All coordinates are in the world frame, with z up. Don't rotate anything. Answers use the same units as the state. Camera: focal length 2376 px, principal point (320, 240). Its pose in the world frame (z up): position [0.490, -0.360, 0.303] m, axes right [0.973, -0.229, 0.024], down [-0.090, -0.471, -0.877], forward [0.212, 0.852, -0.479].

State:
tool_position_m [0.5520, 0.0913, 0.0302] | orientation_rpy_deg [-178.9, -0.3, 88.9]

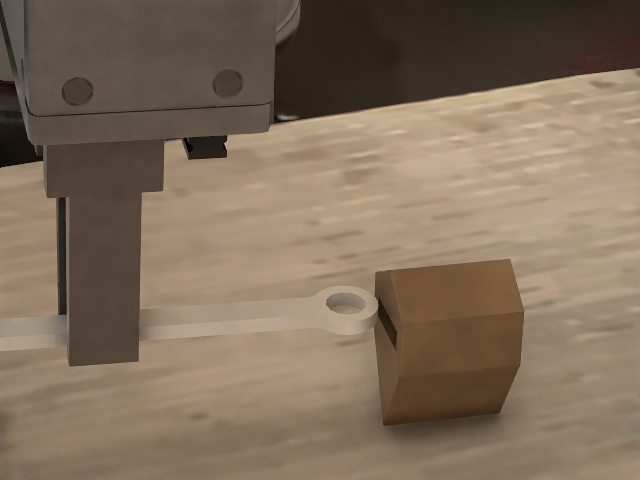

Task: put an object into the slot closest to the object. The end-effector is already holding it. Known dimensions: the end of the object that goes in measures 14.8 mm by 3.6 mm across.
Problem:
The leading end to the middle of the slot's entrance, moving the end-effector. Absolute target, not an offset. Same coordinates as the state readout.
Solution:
[0.5541, 0.0897, 0.0267]
